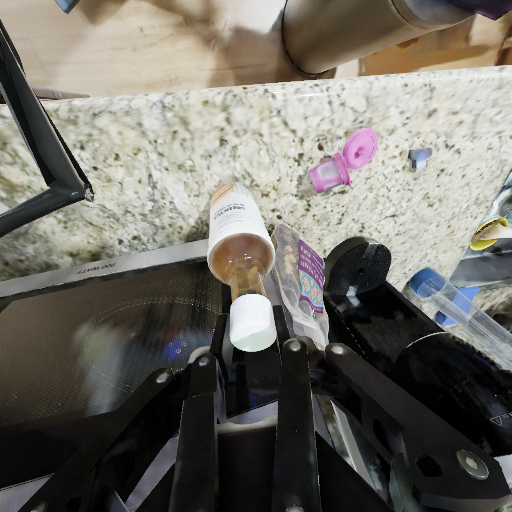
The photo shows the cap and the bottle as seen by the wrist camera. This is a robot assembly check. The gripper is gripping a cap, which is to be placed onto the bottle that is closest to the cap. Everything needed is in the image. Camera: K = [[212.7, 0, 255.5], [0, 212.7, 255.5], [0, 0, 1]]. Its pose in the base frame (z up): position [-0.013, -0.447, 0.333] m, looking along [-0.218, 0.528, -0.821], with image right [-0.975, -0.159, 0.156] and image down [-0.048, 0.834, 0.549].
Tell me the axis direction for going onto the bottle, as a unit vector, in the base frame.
[0.00, 0.00, -1.00]
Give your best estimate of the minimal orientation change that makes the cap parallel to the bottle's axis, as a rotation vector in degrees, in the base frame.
[1, -6, 0]
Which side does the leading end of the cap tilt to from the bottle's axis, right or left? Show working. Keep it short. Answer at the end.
Leading end at x=251, y=309
20 mm back along its center line: x=252, y=333
If it were straight, that would be at x=255, y=332
The difference has a component of 3.1 px left
At about 1.55 px/mm, that's 3.1 / 1.55 = 2.0 mm
Its rear end leans asin(2.0 / 20) = 6° that way, so its leading end points right
=> Right
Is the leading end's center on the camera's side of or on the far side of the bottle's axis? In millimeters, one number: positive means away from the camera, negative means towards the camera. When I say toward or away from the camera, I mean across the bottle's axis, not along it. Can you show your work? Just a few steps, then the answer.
Leading end at x=251, y=309, bottle at x=250, y=301
Gap along the axis ≈ 3.9 mm
Pushed straight on, it lands at x=250, y=305
Its miss has a component of 3.8 px away from the camera
Scale that way ≈ 0.96 px/mm
Offset = 3.8 / 0.96 = 4.0 mm
=> 4.0
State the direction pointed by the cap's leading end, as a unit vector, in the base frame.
[-0.10, -0.03, -0.99]
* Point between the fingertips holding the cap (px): x=252, y=319
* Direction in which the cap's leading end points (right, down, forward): [-0.06, -0.56, 0.82]
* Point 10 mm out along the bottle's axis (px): x=252, y=311
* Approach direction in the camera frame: [-0.16, -0.55, 0.82]
